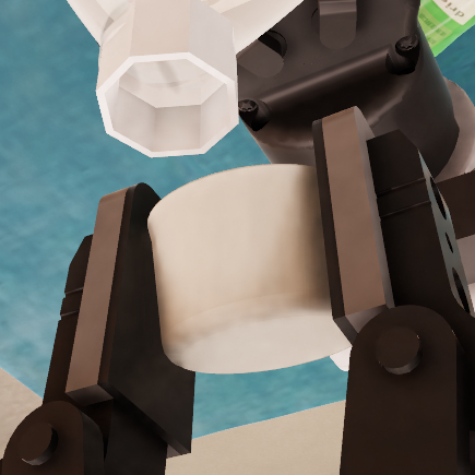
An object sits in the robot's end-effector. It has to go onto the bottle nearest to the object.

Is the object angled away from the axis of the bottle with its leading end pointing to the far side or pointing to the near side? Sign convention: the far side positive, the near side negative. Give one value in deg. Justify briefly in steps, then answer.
If it were straight, the object would be seen about 49° from end-on
It's seen about 66° from end-on
Its rear end leans 66 - 49 = 17° to the far side, so its leading end points to the near side
So: -17
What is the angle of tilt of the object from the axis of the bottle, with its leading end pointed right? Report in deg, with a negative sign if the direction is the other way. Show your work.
Leading end at (250, 212)
20 mm back along its center line: (271, 337)
If it were straight, that would be at (255, 320)
The difference has a component of 18.0 px right
At about 7.01 px/mm, that's 18.0 / 7.01 = 2.6 mm
Its rear end leans asin(2.6 / 20) = 7° that way, so its leading end points left
So: -7
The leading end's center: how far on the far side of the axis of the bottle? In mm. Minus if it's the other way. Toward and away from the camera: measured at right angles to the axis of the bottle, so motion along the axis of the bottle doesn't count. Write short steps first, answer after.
Leading end at (250, 212), bottle at (168, 108)
Gap along the axis ≈ 26.7 mm
Pushed straight on, it lands at (245, 98)
Its miss has a component of 9.8 px to the near side
Scale that way ≈ 4.14 px/mm
Offset = 9.8 / 4.14 = 2.4 mm
So: -2.4
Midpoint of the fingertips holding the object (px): (252, 216)
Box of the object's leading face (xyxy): [147, 162, 352, 252]
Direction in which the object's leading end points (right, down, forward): [-0.15, -0.86, 0.49]
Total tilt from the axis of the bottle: 18 degrees
